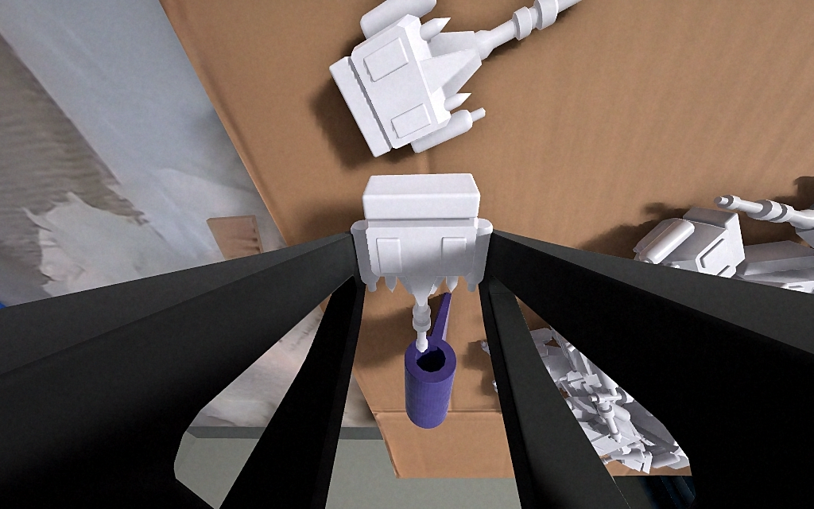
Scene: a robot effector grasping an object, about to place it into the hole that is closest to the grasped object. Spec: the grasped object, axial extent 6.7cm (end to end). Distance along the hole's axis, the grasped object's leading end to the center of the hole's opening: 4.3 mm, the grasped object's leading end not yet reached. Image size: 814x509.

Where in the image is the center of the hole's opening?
(430, 357)

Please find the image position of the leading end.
(421, 349)

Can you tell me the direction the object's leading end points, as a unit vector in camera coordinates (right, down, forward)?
[0.04, 0.80, 0.60]

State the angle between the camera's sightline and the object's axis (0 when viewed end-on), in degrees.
34°

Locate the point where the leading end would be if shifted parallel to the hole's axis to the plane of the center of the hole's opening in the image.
(421, 356)

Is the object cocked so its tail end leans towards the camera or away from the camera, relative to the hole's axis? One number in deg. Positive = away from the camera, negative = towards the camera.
0

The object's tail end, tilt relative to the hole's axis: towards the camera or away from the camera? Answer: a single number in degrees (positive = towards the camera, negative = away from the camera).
0

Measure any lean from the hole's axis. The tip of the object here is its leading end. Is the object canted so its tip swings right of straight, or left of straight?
Right

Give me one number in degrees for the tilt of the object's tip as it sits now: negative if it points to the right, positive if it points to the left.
-2°
